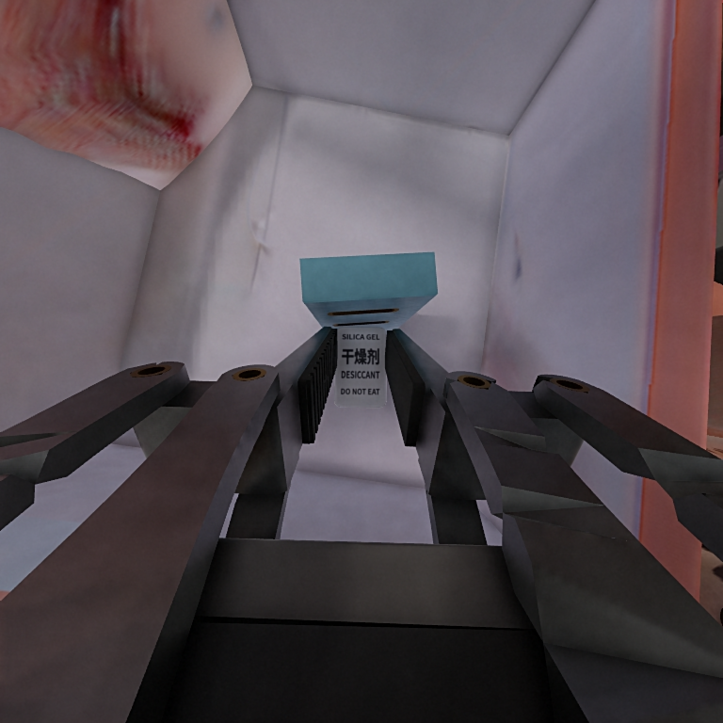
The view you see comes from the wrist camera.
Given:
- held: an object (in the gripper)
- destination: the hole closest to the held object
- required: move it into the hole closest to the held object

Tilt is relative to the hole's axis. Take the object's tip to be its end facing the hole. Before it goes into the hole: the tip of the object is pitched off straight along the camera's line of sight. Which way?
Away from the lens

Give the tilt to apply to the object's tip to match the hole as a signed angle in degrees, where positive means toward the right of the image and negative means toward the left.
-4.9°

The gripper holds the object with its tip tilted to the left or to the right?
The tip is tilted to the right.
